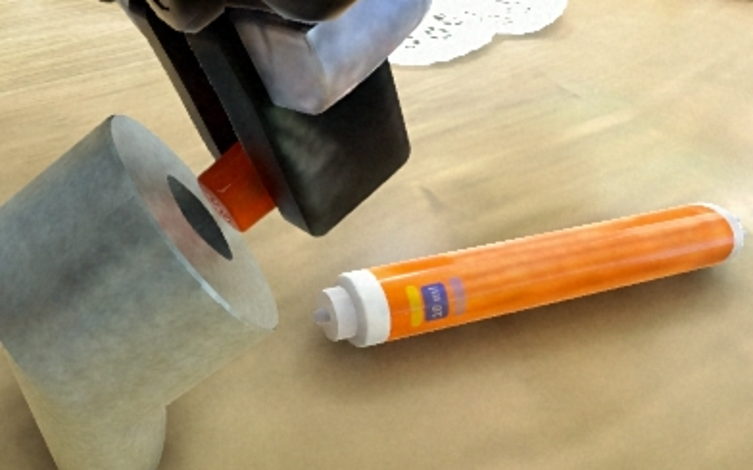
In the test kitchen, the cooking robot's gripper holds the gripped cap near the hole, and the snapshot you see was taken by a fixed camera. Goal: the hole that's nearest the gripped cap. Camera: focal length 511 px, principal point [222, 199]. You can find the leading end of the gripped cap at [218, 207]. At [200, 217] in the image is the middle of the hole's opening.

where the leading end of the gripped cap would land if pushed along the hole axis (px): [202, 219]
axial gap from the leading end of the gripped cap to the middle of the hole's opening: 3.2 mm
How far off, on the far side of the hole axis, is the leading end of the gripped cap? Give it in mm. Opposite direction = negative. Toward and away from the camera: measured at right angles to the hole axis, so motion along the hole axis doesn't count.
0.3
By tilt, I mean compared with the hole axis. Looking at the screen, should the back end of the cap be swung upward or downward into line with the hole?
downward
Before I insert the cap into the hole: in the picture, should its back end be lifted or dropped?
Dropped
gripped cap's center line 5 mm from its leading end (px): [241, 187]
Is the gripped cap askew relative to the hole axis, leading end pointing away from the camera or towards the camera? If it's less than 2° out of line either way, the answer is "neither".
towards
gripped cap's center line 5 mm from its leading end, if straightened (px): [243, 188]
